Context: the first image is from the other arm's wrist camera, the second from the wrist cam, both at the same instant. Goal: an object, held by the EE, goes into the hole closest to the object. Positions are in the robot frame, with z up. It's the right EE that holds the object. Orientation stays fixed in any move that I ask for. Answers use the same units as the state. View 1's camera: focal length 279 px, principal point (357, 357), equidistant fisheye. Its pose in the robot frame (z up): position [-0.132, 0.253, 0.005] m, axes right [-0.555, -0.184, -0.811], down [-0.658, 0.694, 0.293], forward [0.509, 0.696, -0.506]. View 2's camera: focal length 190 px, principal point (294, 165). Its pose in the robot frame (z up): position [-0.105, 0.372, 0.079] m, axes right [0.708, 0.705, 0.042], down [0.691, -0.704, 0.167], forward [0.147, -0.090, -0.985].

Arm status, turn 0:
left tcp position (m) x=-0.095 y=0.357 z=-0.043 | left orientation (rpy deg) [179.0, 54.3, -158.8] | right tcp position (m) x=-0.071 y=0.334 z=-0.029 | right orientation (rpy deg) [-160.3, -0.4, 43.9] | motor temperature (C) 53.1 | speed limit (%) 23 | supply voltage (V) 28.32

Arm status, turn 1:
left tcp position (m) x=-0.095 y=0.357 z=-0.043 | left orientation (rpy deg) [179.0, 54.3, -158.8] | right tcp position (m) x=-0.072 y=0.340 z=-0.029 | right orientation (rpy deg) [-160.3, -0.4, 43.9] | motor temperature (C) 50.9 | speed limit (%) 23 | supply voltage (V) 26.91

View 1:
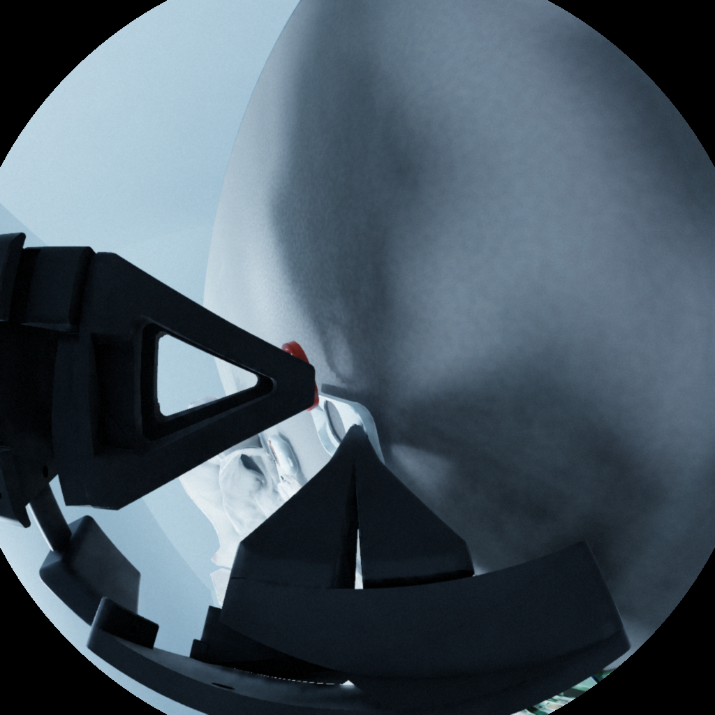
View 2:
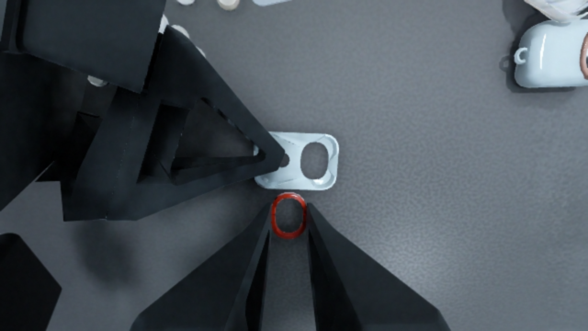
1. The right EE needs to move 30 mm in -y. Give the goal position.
x=-0.072 y=0.310 z=-0.029
